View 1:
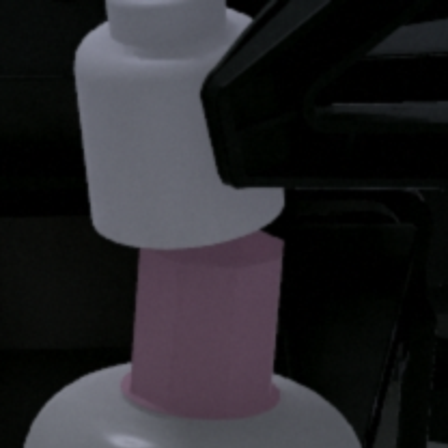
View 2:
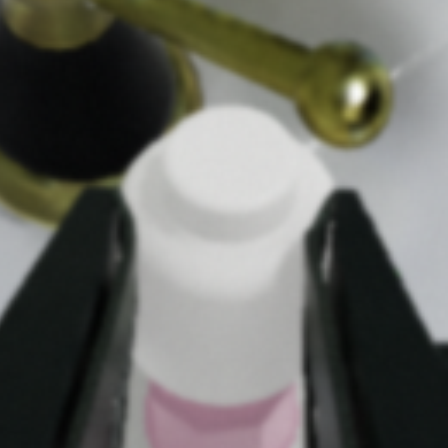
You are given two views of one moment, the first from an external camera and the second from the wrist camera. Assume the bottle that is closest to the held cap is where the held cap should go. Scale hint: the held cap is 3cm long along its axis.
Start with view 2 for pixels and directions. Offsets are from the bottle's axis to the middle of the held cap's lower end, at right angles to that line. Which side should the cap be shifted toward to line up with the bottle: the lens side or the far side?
the lens side
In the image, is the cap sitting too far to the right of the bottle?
Yes
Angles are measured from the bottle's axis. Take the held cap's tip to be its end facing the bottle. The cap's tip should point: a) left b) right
b
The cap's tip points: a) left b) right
a
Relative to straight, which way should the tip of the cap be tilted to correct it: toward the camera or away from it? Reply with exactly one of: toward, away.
away
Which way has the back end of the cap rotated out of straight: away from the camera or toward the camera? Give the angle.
Away from the camera, 11°
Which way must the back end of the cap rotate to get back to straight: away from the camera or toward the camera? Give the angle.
Toward the camera, 11°
